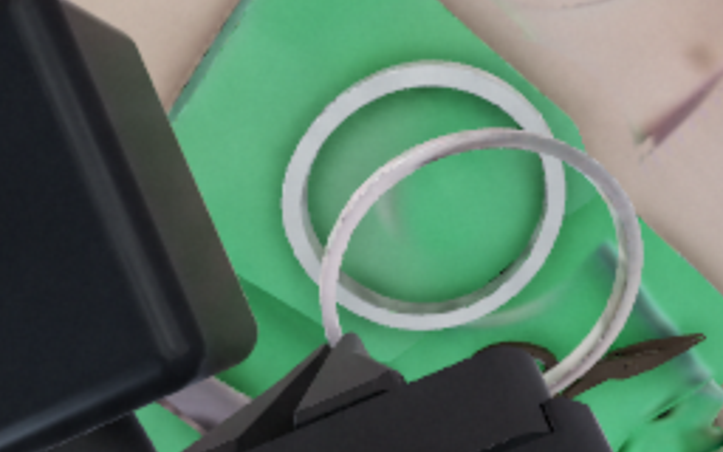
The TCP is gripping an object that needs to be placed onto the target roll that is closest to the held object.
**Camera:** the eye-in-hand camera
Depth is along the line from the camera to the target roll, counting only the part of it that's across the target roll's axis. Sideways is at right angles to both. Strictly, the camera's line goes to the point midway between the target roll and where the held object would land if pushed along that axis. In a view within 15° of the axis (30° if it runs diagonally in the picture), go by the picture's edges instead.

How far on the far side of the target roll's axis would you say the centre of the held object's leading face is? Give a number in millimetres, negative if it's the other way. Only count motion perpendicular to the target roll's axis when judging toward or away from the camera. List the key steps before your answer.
Leading end at (476, 284), target roll at (425, 208)
Gap along the axis ≈ 39.0 mm
Pushed straight on, it lands at (450, 228)
Its miss has a component of 28.6 px away from the camera
Scale that way ≈ 2.97 px/mm
Offset = 28.6 / 2.97 = 9.6 mm
=> 9.6
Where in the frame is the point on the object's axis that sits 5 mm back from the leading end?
(480, 293)
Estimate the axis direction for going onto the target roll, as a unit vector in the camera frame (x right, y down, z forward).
[-0.06, -0.41, 0.91]
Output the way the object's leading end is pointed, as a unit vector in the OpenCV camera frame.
[-0.05, -0.42, 0.90]
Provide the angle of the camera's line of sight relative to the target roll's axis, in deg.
23°
